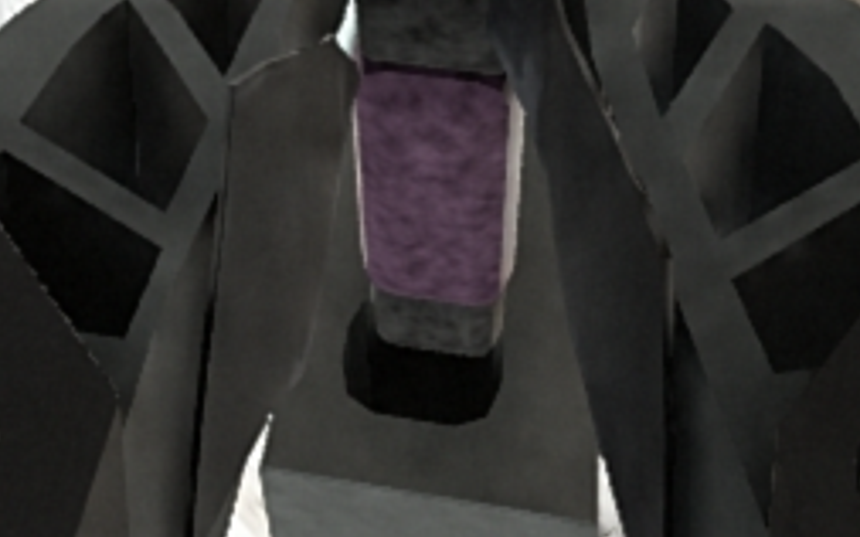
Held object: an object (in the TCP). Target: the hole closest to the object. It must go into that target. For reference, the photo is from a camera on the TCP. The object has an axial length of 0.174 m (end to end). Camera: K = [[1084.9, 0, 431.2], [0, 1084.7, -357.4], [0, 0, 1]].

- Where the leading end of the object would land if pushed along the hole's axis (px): (438, 321)
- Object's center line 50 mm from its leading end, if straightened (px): (441, 94)
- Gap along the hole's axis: 1.0 mm
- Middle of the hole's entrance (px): (423, 354)

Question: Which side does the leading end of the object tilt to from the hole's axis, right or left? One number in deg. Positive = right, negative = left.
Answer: 0
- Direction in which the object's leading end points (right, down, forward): [0.00, 0.85, 0.53]

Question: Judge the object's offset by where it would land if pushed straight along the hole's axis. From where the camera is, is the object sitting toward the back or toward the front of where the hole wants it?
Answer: back
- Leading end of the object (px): (438, 318)
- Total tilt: 0°
